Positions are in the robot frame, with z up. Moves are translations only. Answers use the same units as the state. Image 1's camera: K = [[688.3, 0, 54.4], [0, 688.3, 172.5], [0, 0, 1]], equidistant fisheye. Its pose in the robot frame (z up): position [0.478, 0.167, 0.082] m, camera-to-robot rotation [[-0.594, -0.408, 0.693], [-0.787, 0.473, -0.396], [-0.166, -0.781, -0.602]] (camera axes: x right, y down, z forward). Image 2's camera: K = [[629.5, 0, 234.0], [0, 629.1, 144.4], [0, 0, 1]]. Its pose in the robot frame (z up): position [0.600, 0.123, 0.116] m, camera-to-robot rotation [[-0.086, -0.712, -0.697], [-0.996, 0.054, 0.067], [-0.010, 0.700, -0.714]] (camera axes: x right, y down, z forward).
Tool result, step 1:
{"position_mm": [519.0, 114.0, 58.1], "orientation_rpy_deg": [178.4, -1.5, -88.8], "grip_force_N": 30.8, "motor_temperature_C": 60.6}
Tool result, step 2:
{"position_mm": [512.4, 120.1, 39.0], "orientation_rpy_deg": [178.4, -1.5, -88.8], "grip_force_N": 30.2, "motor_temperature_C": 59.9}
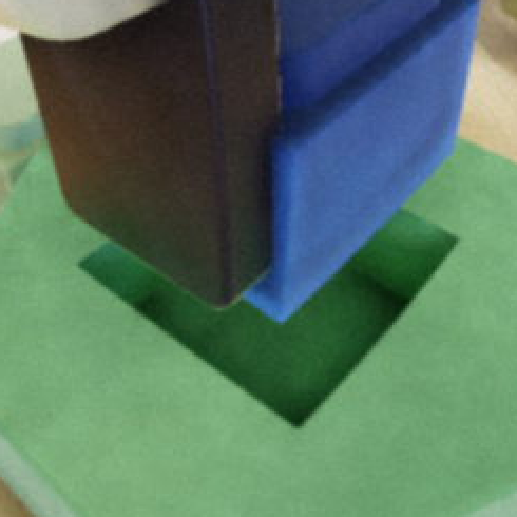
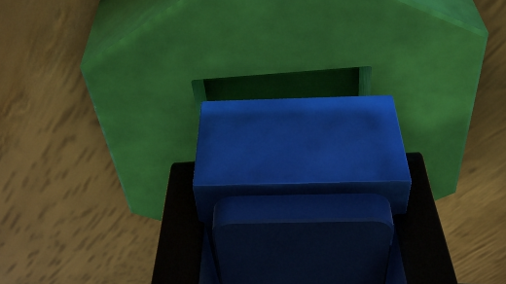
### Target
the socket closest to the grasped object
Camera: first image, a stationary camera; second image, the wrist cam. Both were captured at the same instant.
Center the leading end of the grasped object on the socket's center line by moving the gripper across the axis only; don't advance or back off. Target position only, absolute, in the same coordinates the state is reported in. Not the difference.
[508.7, 121.8, 39.0]
